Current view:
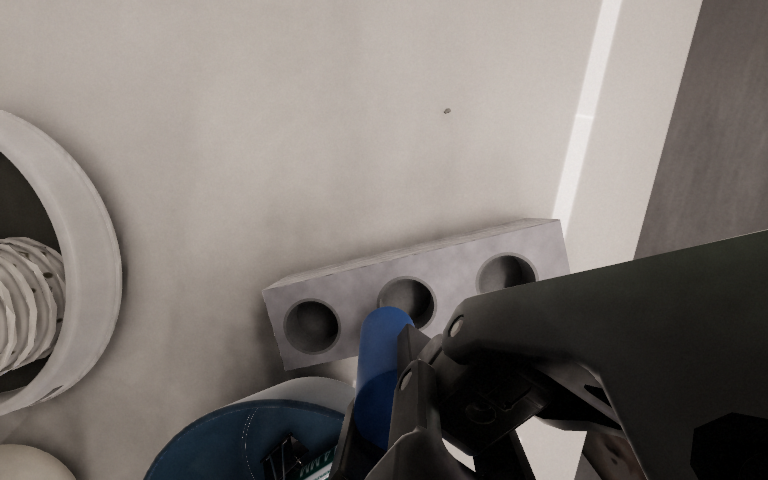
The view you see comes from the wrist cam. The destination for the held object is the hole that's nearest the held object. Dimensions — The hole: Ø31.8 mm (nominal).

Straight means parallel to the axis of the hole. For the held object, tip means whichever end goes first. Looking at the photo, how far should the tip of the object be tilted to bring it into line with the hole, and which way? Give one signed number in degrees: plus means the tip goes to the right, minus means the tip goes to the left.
6°

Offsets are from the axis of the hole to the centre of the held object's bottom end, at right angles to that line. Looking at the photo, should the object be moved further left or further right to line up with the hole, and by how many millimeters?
Further right, 11 mm

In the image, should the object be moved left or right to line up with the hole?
Right

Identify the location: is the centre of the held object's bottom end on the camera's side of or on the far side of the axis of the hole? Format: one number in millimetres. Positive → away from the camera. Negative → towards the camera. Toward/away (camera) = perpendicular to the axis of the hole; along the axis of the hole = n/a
11

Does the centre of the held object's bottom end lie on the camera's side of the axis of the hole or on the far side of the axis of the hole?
Far side
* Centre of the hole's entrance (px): (406,305)
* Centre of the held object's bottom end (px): (387,332)
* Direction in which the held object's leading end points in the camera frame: [-0.05, -0.10, 0.99]
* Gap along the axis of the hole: 13 mm
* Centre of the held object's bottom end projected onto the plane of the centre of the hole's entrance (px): (388,322)
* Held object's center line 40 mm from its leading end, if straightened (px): (383,375)
